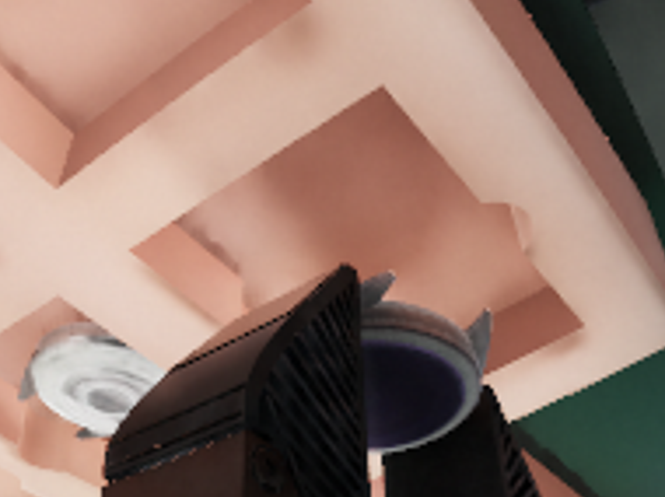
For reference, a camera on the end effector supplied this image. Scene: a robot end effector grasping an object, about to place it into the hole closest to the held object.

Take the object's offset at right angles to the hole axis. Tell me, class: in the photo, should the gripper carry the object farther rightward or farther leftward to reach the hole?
It should carry it farther rightward.
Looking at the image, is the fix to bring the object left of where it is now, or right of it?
The fix is to bring it right.
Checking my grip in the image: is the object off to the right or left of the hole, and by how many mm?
Left, 2.6 mm
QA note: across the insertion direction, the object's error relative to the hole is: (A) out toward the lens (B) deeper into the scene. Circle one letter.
B
